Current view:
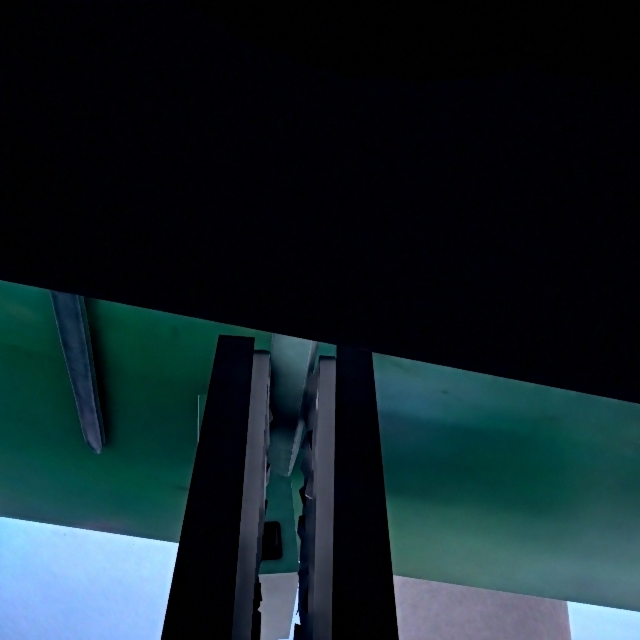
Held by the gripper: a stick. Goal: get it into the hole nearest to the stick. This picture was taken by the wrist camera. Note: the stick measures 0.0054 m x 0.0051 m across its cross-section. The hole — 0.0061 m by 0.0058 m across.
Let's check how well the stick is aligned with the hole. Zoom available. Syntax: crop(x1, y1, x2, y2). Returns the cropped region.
crop(100, 290, 450, 640)
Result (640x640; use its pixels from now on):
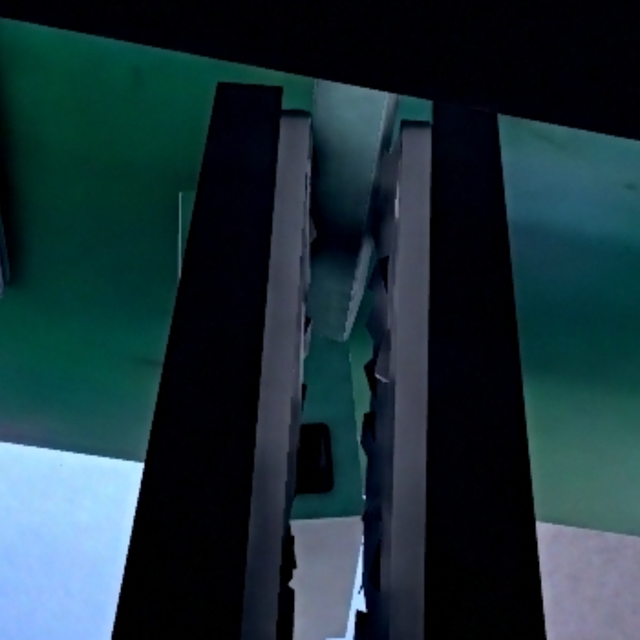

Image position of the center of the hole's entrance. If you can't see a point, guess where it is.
(296, 458)

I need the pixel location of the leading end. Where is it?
(326, 309)

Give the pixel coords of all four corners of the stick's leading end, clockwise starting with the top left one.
(307, 273), (364, 291), (345, 345), (287, 327)

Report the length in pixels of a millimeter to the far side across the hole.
9.3

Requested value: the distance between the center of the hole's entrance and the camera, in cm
13.7 cm

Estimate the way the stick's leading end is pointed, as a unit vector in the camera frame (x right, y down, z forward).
[-0.12, 0.64, 0.76]

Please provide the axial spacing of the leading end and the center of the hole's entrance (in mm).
27.7

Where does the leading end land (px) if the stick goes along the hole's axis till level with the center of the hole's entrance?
(311, 465)

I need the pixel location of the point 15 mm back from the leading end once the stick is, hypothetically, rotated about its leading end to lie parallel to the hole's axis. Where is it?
(337, 198)

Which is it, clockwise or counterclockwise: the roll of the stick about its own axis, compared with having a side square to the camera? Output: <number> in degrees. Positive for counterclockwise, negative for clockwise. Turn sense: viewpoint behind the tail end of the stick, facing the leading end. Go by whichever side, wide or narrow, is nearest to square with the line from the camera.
-10

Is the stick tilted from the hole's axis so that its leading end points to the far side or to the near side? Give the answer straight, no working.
far side

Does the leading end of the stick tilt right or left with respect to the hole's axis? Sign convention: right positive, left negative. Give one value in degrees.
-1

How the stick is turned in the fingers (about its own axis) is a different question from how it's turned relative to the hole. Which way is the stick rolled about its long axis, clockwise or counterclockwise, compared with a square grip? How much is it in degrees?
16° clockwise

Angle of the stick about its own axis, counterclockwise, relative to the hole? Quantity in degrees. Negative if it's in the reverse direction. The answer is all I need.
-21

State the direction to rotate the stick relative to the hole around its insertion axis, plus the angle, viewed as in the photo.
counterclockwise, 21°

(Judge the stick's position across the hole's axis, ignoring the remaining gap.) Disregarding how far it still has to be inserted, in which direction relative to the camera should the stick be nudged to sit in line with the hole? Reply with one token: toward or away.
away

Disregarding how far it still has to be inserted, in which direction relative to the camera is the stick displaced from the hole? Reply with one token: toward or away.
toward
